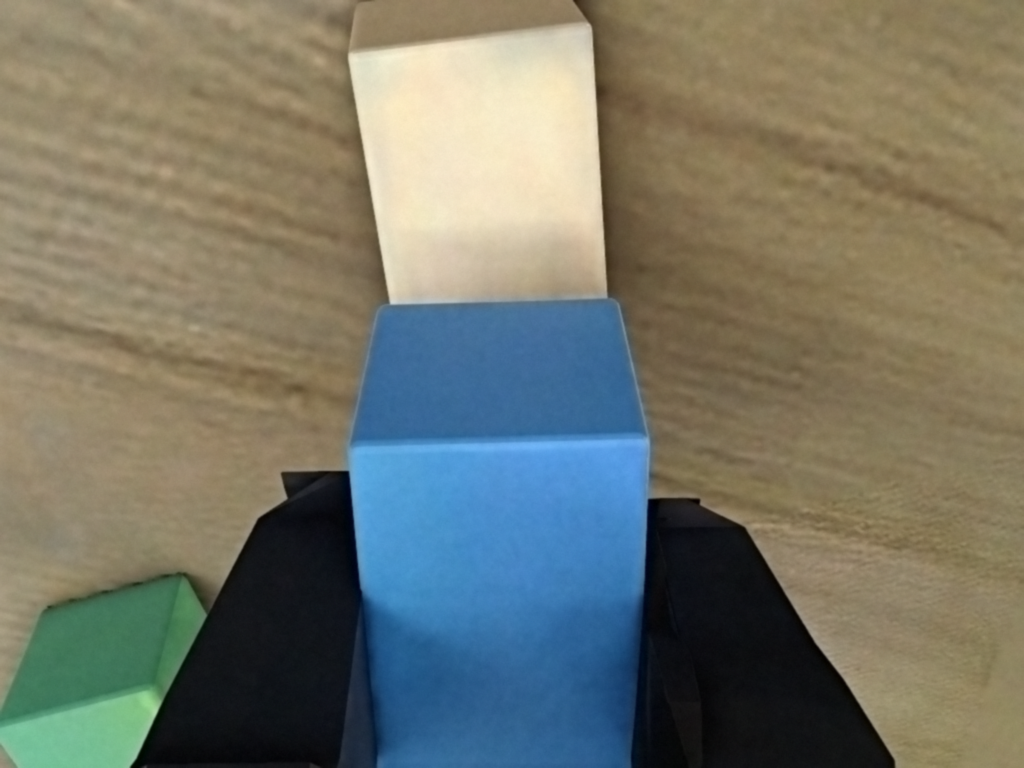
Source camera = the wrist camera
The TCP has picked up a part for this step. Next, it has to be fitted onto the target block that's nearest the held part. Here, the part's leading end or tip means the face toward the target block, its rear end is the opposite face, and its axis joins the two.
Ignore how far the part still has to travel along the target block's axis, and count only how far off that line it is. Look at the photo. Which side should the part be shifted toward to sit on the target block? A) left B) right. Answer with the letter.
B
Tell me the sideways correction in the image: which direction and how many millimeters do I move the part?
Right, 3.9 mm
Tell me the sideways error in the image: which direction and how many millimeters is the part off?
Left, 3.9 mm
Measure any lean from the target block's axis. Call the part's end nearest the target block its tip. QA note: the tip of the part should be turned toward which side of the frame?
Left
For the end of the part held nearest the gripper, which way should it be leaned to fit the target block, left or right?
right
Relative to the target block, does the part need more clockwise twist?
No.
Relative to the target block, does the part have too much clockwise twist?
Yes.
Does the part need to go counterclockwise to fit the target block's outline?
Yes
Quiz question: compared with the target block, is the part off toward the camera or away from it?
Away from it
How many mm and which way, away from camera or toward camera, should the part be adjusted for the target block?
21.4 mm toward the camera.
